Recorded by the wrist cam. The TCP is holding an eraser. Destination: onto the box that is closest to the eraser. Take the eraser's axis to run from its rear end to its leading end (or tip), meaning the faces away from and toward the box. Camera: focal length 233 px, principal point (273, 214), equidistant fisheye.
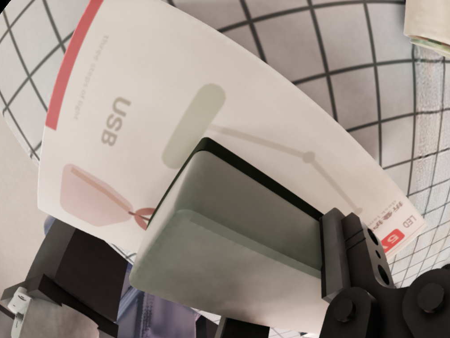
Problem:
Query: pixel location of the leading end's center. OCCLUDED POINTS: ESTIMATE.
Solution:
(285, 245)
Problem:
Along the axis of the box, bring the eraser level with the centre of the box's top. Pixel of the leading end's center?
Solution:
(282, 232)
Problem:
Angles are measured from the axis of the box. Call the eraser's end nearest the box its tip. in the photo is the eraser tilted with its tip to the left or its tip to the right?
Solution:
right
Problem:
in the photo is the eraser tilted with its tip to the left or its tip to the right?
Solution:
right
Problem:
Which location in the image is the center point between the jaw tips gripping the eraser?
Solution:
(293, 266)
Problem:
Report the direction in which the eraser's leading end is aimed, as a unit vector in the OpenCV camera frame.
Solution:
[-0.07, -0.72, 0.70]
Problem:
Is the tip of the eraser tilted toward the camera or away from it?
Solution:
toward
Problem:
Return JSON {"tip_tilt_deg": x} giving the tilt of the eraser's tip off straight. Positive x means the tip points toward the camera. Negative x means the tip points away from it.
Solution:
{"tip_tilt_deg": 2}
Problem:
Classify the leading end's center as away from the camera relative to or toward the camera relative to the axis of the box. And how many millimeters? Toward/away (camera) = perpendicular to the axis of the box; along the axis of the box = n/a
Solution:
Away, 8.4 mm
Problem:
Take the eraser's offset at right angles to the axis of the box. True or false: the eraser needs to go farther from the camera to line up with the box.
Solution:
False
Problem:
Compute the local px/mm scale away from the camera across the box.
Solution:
1.6
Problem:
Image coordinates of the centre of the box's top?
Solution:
(268, 223)
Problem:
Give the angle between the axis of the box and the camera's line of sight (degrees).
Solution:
45 degrees
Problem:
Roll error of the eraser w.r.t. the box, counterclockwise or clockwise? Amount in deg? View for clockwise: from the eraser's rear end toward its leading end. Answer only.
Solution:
Clockwise, 2 degrees
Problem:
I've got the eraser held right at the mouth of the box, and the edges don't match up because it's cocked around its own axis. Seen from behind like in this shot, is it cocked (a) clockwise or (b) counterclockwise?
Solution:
a
